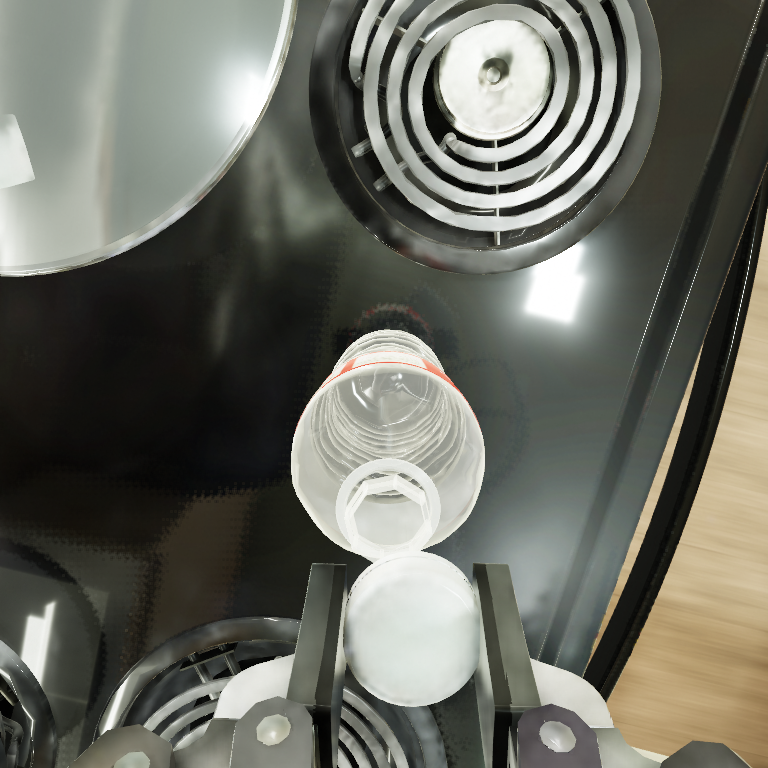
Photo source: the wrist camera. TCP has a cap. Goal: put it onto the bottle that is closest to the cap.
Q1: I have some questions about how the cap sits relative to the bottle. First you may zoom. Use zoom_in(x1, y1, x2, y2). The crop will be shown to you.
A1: zoom_in(220, 410, 570, 760)
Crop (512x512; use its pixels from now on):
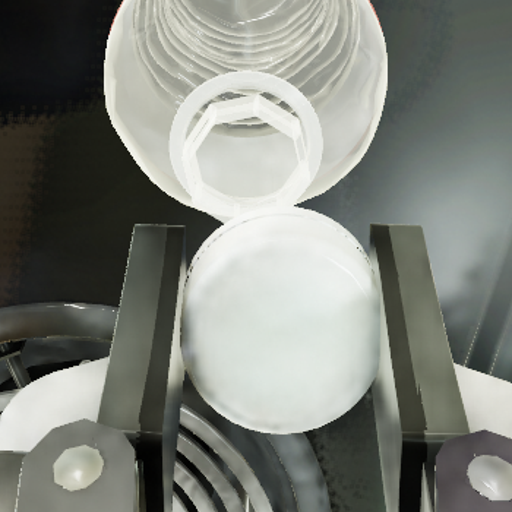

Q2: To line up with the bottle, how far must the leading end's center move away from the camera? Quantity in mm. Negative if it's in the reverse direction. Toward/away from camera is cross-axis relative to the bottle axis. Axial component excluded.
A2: -5.9

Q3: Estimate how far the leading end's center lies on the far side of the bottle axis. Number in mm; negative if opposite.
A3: +5.9

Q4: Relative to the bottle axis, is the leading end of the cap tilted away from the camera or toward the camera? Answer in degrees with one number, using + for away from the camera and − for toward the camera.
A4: +8

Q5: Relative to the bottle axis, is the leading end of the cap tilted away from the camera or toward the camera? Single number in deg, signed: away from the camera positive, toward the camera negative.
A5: +8
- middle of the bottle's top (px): [246, 170]
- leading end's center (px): [280, 300]
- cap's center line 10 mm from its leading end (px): [280, 332]
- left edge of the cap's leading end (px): [181, 299]
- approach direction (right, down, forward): [0.02, -0.19, 0.98]
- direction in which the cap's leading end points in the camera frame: [0.04, -0.05, 1.00]

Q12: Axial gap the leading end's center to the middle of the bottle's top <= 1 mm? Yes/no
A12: no
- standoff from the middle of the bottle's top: 31.5 mm
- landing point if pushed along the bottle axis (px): [276, 200]
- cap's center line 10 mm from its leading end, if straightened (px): [281, 342]
